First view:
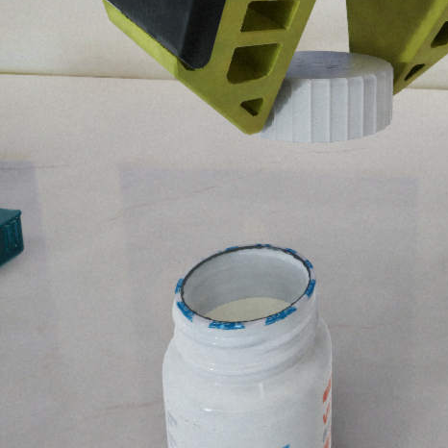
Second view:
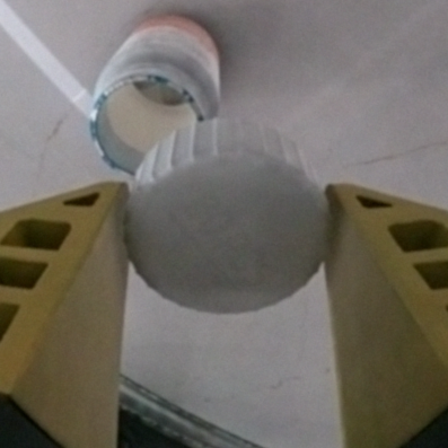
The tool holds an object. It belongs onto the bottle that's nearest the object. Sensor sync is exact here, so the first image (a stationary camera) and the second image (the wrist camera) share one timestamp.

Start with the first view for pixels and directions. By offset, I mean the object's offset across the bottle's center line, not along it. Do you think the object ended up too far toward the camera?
No

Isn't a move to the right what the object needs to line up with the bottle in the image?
No

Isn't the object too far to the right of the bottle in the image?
Yes
